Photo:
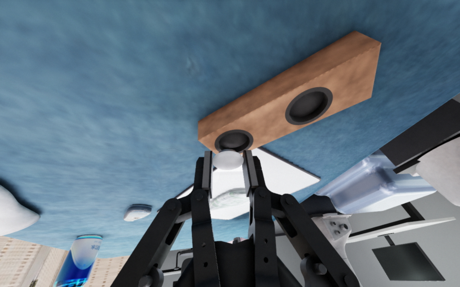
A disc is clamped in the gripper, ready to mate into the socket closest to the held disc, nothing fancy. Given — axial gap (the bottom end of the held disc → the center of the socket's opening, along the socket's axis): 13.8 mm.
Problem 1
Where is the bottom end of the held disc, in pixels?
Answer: (227, 154)
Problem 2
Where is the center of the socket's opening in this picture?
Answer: (234, 143)
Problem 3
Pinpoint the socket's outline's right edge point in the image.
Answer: (249, 140)
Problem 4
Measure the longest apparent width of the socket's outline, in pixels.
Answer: 32 px
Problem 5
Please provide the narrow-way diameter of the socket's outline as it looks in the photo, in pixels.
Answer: 20 px
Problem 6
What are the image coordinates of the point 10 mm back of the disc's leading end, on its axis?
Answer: (228, 163)
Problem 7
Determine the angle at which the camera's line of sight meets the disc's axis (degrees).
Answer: 55.5 degrees
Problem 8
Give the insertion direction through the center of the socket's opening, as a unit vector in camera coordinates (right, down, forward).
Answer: [-0.12, -0.76, 0.63]
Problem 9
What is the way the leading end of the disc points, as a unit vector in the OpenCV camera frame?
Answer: [-0.06, -0.78, 0.62]
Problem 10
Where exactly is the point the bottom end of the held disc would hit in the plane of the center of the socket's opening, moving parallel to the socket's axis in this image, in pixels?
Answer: (226, 144)
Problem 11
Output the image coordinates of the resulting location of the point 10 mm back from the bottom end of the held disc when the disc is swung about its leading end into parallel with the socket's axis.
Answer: (228, 163)
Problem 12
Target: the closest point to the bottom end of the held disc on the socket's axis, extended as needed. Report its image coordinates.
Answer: (236, 154)
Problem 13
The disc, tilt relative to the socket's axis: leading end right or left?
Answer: right
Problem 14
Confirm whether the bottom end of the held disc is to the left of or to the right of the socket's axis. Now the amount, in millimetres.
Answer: left, 8 mm
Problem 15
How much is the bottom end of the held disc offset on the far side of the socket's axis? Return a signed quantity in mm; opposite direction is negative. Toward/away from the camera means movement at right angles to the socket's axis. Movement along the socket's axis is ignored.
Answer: -1
